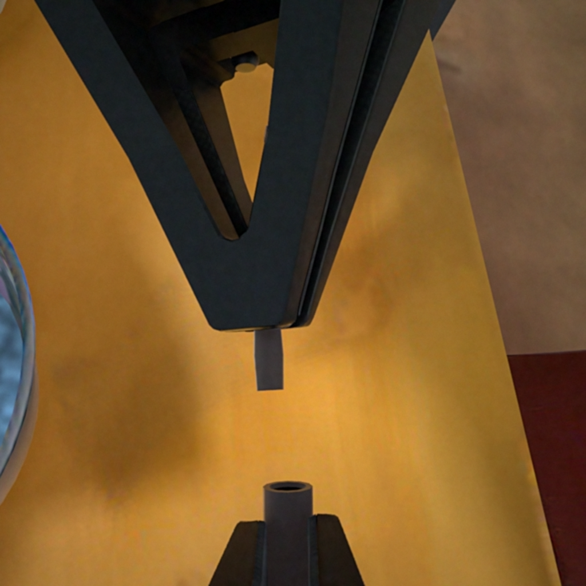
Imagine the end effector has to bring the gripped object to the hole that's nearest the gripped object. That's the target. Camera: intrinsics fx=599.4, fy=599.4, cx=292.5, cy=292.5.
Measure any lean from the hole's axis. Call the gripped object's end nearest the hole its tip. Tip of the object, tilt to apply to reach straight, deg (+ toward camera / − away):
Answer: -4°

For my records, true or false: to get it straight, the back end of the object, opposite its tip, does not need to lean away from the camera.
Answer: True

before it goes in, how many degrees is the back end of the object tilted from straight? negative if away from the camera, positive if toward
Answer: -4°

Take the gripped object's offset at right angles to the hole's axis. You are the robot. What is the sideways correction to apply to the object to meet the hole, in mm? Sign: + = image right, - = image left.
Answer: +3.0 mm

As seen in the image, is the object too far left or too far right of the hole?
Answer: Too far left

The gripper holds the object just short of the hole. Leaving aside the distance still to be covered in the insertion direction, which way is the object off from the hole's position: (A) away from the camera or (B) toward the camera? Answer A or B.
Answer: B

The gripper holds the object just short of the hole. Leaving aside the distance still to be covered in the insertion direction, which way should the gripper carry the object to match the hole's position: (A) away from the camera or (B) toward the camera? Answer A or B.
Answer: A

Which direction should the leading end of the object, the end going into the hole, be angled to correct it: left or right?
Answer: left
